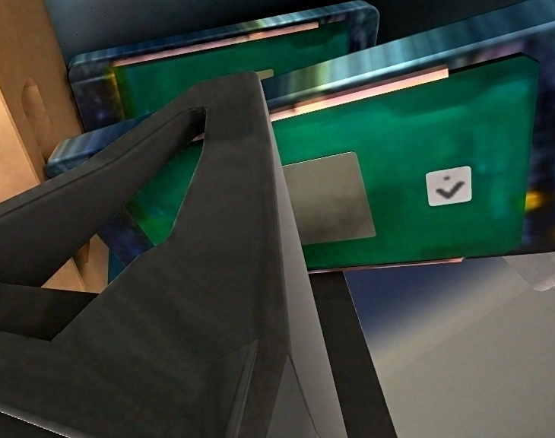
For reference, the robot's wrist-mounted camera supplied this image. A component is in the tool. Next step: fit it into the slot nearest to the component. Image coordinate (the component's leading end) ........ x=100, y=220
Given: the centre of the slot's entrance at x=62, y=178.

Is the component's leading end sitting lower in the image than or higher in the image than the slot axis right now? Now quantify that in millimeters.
15 mm lower

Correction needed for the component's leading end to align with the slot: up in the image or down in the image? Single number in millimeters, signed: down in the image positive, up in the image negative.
-15

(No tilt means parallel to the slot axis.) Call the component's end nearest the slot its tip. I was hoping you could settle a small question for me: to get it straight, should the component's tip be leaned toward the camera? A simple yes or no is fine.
Yes

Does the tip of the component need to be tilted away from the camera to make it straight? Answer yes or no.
no

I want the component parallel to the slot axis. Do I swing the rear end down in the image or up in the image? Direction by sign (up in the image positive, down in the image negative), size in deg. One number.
-1

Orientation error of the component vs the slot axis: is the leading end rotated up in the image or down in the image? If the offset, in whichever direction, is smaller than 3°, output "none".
none

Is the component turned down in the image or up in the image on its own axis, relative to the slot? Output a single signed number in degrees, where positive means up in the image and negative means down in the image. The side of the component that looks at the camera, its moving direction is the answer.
-5

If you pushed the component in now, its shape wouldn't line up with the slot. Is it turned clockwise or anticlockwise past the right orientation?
It's turned anticlockwise past it.

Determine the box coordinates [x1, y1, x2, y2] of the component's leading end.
[41, 149, 143, 282]

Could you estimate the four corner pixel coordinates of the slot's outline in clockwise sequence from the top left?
x=31, y=70, x=90, y=231, x=87, y=267, x=18, y=98

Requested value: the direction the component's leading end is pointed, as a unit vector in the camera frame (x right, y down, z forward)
[-0.87, 0.14, 0.47]

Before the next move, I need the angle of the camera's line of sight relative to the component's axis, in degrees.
53

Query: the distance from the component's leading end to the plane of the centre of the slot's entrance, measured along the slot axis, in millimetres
9

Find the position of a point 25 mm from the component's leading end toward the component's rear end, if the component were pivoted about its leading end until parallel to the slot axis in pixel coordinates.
x=182, y=206

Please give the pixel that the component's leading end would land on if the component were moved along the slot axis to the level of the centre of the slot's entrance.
x=70, y=225
